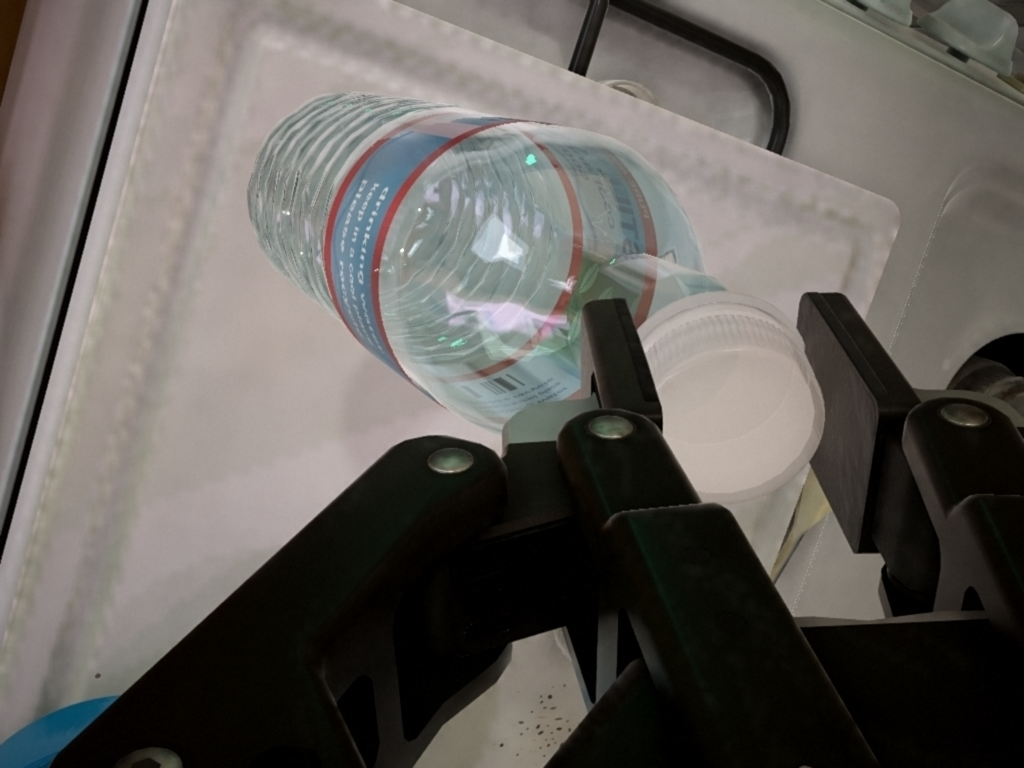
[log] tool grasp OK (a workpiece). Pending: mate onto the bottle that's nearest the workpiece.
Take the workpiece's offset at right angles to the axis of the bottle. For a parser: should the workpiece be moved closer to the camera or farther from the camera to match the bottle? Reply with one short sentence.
It should be moved farther from the camera.
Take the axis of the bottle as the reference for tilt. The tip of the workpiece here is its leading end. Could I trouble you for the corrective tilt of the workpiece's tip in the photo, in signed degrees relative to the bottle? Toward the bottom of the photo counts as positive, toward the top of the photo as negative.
+22°
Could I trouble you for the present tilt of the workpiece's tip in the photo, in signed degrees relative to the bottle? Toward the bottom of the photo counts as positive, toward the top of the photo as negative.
-22°
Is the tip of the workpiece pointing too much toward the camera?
No
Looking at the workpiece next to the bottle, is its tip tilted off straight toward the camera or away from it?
Its tip is tilted off away from the camera.
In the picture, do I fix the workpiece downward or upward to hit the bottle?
Fix it upward in the picture.
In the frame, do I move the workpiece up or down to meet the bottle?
up
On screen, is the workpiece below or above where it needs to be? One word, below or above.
below
